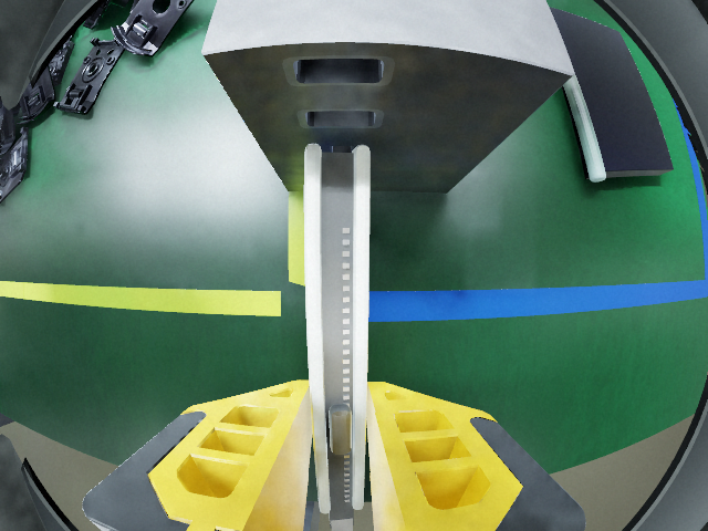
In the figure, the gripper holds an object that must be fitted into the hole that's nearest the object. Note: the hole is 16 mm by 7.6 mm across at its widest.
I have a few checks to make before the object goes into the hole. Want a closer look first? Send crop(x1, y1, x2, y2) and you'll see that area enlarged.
crop(170, 100, 520, 450)
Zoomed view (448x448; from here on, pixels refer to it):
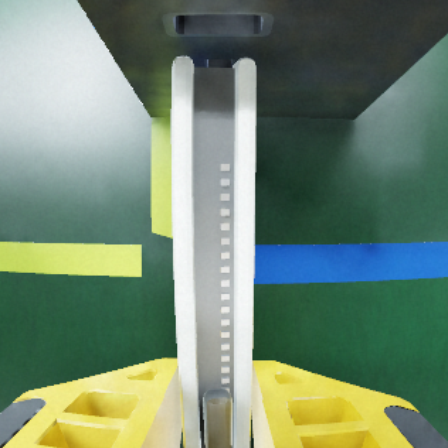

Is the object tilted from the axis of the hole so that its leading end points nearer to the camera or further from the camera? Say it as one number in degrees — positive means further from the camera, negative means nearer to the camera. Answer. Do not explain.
-13

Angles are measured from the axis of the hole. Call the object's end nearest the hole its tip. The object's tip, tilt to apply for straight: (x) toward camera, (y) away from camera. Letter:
y

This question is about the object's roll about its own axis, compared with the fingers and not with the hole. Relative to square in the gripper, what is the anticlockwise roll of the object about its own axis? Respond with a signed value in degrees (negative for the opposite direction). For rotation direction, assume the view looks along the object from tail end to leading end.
-10

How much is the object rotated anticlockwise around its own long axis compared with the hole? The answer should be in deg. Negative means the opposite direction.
-9

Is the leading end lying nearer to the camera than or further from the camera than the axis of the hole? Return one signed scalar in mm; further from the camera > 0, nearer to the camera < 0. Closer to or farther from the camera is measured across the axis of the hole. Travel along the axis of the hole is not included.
4.9

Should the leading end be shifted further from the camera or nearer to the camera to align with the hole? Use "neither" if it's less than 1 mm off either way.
Nearer

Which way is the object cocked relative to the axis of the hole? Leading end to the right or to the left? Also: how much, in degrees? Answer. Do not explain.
0 degrees
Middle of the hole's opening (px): (218, 24)
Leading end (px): (213, 58)
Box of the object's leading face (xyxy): [171, 54, 257, 63]
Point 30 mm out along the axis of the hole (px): (216, 188)
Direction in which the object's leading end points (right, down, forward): [0.00, -0.99, -0.17]

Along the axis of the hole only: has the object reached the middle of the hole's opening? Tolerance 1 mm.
No
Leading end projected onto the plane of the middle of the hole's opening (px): (213, 36)
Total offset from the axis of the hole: 4.9 mm
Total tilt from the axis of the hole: 13 degrees
